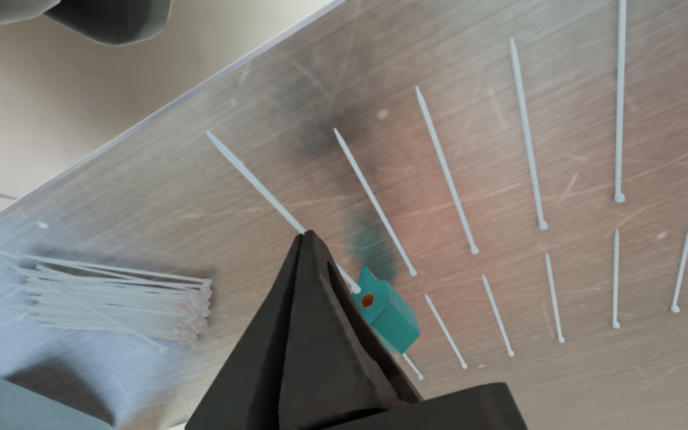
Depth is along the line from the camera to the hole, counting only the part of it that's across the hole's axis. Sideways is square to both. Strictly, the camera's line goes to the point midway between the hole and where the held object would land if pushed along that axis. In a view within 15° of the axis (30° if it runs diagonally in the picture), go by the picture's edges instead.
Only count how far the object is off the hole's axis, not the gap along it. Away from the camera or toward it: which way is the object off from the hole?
toward
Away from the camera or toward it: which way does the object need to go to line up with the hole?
away
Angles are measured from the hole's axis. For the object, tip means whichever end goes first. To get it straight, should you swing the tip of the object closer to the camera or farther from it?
closer
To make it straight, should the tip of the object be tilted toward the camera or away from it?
The tip should be tilted 16° toward the camera.
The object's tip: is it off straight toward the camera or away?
Away, by 16°.
